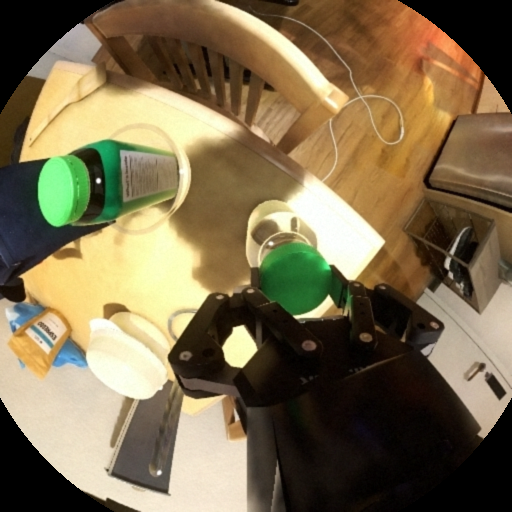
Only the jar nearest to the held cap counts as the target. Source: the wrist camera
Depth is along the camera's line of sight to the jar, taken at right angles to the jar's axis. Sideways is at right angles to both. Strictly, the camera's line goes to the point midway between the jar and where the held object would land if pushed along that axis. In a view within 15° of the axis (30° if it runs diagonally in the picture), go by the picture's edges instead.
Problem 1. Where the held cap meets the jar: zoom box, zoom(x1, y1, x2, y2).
zoom(230, 190, 360, 320)
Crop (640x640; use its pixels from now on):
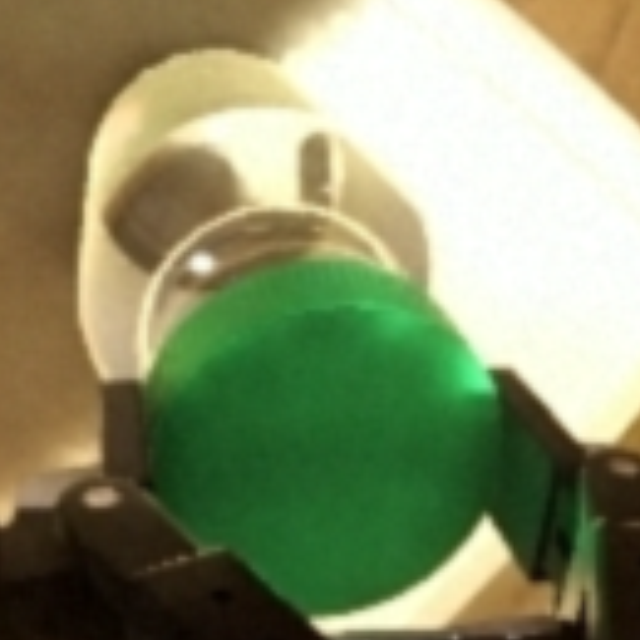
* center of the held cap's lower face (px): [311, 424]
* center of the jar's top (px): [280, 344]
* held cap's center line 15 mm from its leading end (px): [329, 470]
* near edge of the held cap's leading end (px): [255, 272]
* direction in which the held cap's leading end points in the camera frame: [-0.03, -0.39, 0.92]
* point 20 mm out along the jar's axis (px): [297, 391]
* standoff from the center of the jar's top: 27 mm
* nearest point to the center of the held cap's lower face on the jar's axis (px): [304, 409]
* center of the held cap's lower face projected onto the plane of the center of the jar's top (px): [287, 357]
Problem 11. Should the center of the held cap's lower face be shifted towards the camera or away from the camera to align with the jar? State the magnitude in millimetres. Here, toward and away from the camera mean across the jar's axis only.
towards, 3 mm
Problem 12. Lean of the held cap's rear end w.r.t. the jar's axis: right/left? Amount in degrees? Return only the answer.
right, 1°
